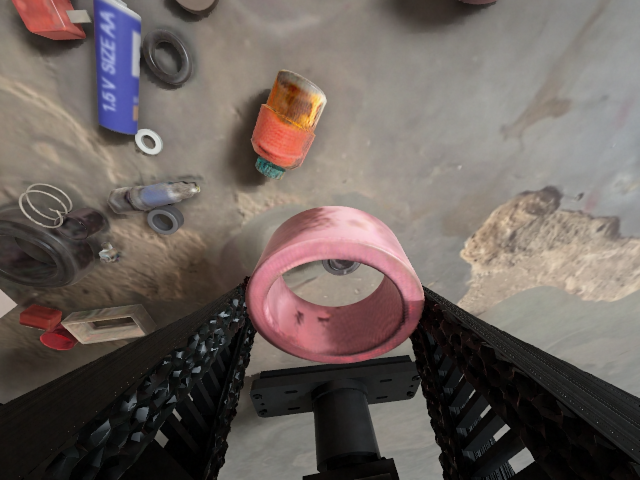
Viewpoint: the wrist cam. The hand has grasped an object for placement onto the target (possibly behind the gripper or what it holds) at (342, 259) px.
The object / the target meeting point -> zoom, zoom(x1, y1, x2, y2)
zoom(210, 170, 450, 410)
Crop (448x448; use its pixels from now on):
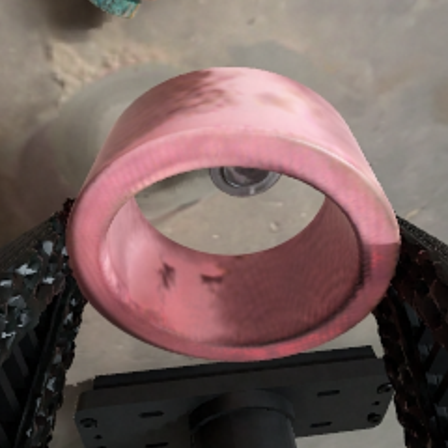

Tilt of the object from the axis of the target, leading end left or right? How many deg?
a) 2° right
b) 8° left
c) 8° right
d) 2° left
c

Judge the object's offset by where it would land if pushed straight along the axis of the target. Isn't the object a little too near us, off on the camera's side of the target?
Yes

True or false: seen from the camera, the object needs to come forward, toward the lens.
False

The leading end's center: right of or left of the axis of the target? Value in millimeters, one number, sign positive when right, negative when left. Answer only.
-7.3

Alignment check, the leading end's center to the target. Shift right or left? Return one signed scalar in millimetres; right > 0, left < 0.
7.3

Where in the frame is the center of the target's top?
(247, 167)

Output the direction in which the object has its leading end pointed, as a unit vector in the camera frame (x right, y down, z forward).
[0.04, -0.51, 0.86]

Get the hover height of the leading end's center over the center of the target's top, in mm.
27.5 mm

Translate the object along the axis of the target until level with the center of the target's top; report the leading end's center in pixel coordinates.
(216, 135)

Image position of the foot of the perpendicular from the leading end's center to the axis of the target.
(265, 221)

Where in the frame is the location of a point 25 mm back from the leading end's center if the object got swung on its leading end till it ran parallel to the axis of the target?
(244, 254)
